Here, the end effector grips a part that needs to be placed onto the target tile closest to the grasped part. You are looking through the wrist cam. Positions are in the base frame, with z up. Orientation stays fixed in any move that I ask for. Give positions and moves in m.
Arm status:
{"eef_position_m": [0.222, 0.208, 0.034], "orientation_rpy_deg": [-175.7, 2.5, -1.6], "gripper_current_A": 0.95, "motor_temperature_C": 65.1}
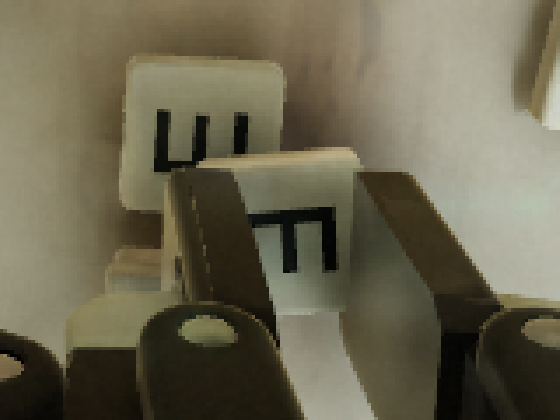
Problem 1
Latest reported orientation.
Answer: [-175.7, 2.5, -1.6]
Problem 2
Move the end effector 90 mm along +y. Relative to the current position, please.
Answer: [0.000, 0.090, 0.000]
